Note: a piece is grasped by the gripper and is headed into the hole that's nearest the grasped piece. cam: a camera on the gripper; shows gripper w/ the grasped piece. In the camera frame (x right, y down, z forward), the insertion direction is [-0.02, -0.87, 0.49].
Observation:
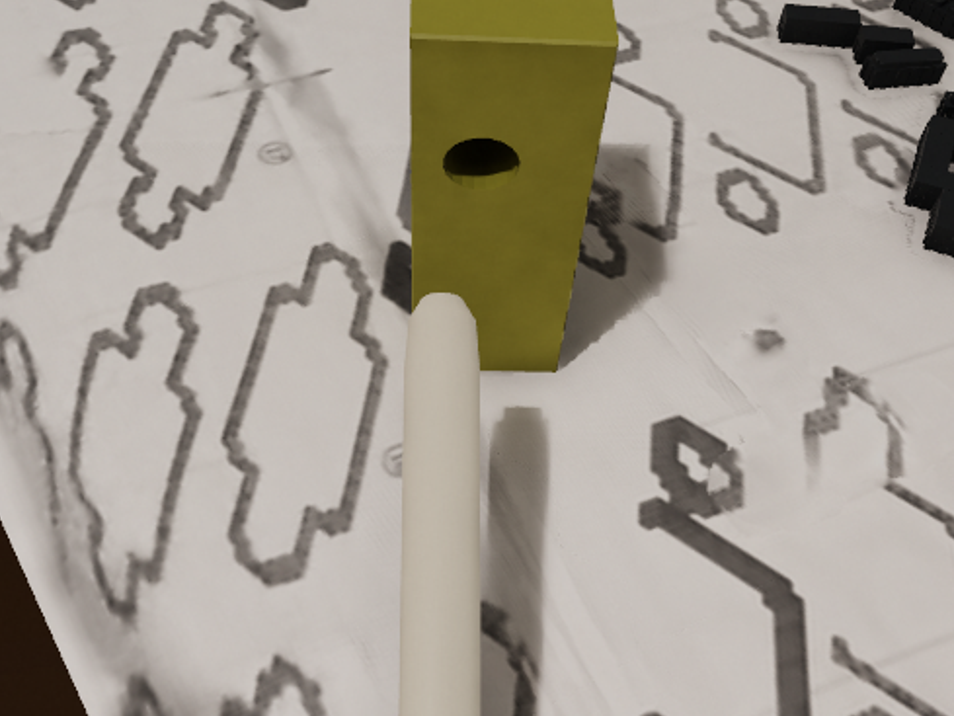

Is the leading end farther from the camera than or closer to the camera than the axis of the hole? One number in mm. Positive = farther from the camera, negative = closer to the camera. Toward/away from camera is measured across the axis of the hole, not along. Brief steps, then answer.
Leading end at (442, 300), hole at (481, 164)
Gap along the axis ≈ 28.2 mm
Pushed straight in, it lands at (441, 184)
Its miss has a component of 19.7 px farther from the camera
Scale that way ≈ 4.67 px/mm
Offset = 19.7 / 4.67 = 4.2 mm
So: +4.2
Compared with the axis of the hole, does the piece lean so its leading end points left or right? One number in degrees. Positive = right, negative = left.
+1
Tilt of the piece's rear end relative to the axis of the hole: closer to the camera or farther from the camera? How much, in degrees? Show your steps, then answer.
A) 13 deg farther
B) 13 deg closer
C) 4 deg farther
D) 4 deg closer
Leading end at (442, 300)
50 mm back along its center line: (440, 593)
If it were straight, that would be at (443, 564)
The difference has a component of 37.3 px farther from the camera
At about 3.24 px/mm, that's 37.3 / 3.24 = 11.5 mm
Its rear end leans asin(11.5 / 50) = 13° that way, so its leading end points closer to the camera
So: A
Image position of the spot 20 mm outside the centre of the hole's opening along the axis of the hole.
(484, 245)
